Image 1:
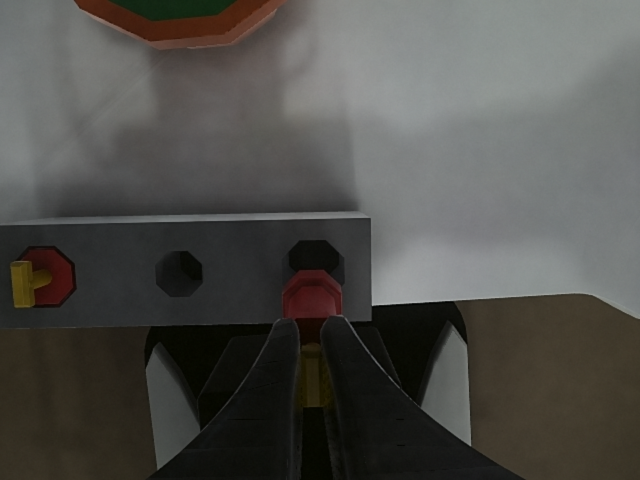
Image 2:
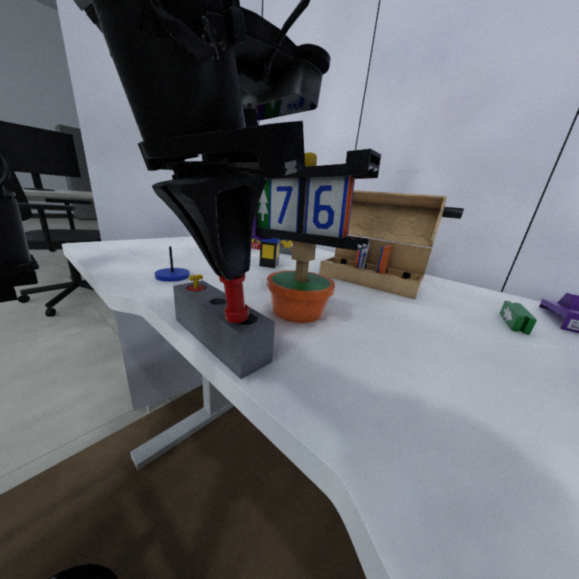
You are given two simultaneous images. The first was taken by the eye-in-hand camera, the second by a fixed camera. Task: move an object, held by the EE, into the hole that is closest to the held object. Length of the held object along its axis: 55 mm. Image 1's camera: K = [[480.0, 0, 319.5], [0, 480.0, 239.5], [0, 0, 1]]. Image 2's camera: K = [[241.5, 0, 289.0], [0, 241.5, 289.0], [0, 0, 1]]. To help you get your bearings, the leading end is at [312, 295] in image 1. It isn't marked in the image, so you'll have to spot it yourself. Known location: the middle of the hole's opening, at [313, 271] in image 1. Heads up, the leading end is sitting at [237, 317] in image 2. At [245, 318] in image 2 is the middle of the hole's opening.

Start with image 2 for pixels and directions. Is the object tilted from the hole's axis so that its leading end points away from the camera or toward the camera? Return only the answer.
Away

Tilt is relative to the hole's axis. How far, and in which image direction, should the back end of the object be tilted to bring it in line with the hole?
6° to the right

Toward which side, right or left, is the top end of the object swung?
left

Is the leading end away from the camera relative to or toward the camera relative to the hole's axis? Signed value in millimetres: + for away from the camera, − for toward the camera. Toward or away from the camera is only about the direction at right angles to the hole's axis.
-4

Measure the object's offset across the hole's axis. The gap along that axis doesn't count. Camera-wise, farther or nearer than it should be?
Nearer
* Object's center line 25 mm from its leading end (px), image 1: [312, 327]
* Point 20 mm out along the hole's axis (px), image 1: [312, 282]
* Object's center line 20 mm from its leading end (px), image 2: [235, 297]
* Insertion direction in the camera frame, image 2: [-0.09, 0.93, 0.35]
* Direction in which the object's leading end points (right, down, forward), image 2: [0.01, 0.89, 0.45]
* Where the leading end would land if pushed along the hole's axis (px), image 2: [237, 321]
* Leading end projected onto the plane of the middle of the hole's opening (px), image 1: [312, 293]
